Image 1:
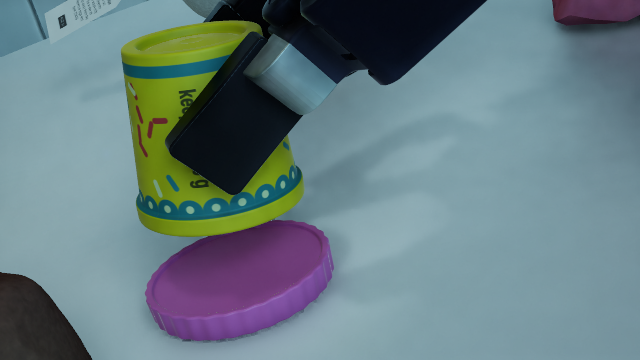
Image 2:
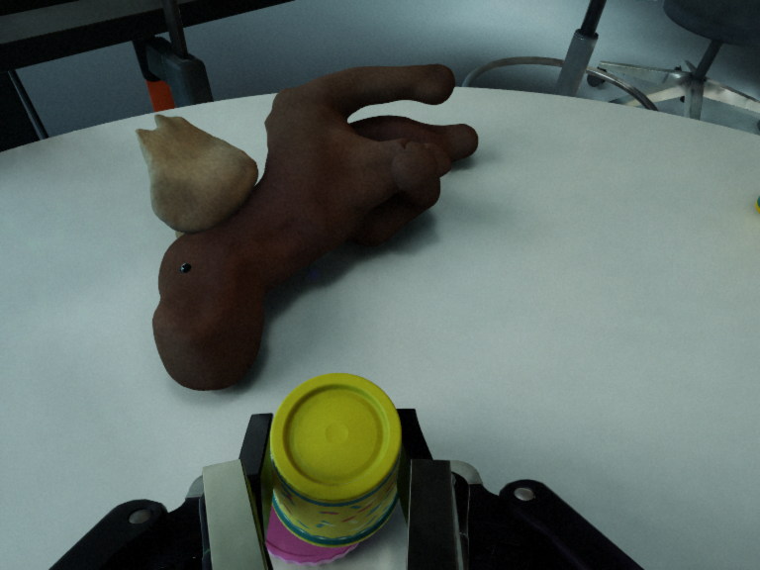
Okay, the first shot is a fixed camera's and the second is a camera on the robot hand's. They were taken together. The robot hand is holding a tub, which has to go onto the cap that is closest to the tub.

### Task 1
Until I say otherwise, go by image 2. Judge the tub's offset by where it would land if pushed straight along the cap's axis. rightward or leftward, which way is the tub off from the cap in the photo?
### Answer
rightward
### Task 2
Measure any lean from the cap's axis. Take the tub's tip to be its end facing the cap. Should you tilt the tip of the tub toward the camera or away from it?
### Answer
toward
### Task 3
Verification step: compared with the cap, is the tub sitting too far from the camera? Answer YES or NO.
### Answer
NO
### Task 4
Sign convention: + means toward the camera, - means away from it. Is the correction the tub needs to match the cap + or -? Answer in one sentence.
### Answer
The correction is -.
